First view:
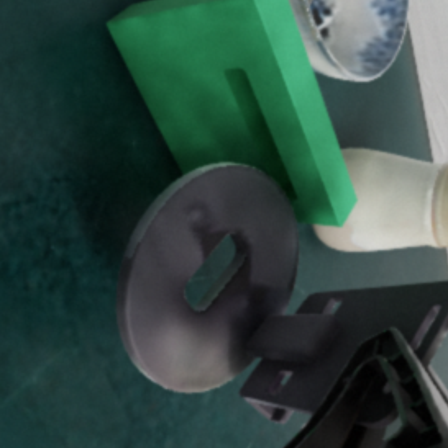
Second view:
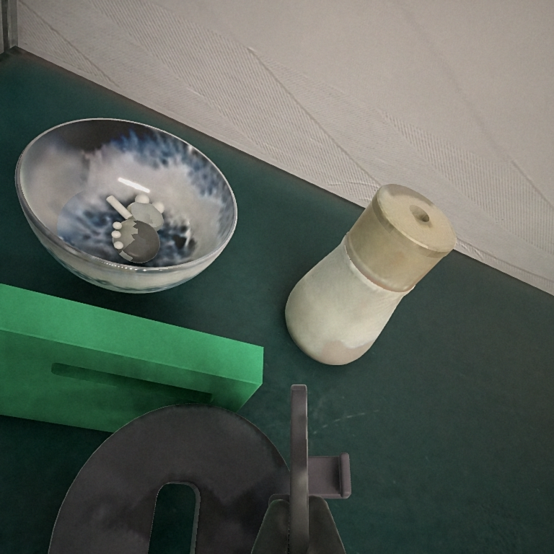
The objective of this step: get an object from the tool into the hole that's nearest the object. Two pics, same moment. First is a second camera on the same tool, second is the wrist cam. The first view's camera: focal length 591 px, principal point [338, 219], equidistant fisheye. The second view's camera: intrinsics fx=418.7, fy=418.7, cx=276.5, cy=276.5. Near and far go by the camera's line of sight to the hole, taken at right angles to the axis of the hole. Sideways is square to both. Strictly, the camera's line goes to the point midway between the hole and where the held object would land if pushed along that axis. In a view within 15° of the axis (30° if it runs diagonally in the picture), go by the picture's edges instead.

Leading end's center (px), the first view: [284, 200]
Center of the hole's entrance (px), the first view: [262, 138]
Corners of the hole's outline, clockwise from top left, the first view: [222, 69], [243, 67], [299, 200], [279, 199]
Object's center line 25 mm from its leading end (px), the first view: [248, 244]
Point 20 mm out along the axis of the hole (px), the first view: [235, 171]
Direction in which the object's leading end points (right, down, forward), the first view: [0.51, -0.69, 0.51]
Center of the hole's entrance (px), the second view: [137, 384]
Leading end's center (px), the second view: [205, 405]
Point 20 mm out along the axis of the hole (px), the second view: [124, 435]
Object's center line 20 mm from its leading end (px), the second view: [199, 459]
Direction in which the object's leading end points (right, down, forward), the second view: [0.02, -0.84, 0.55]
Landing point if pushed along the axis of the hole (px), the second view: [206, 396]
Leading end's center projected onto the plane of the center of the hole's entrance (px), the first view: [289, 193]
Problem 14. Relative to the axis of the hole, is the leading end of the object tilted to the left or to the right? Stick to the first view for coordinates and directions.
Right
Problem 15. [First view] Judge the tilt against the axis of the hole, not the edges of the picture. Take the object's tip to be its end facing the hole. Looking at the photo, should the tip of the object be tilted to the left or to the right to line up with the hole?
To the left.
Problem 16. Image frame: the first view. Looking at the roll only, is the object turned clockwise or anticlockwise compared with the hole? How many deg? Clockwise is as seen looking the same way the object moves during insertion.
1° clockwise
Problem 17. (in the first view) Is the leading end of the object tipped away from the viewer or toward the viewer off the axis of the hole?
Toward
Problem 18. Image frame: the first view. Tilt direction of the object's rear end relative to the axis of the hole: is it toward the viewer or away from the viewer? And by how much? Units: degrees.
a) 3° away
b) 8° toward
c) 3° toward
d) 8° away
d
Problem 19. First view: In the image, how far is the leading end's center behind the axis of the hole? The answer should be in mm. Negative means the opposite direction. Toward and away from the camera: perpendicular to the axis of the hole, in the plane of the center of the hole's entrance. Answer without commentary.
17.6
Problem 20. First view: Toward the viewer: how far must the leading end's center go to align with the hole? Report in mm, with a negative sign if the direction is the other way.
17.6
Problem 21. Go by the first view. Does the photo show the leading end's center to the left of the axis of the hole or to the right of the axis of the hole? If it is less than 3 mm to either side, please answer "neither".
Right
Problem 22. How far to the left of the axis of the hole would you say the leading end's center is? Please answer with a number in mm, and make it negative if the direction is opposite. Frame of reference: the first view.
-21.4
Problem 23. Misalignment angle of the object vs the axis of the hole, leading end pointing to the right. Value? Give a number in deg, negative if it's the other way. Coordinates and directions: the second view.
-1
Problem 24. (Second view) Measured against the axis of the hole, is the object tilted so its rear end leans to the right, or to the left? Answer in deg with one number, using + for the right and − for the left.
1
